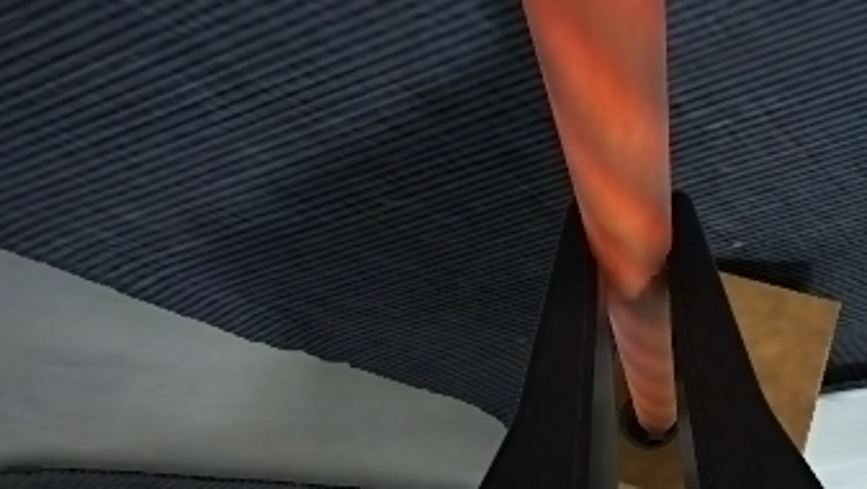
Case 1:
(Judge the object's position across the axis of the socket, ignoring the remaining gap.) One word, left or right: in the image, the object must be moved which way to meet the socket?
left
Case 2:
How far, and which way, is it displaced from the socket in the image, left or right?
1.5 mm right
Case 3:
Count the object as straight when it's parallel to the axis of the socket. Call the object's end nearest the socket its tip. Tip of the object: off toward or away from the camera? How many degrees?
Away, 7.6°
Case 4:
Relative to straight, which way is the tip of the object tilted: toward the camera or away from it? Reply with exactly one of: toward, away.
away
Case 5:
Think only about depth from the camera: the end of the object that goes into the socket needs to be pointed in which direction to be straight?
Toward the camera
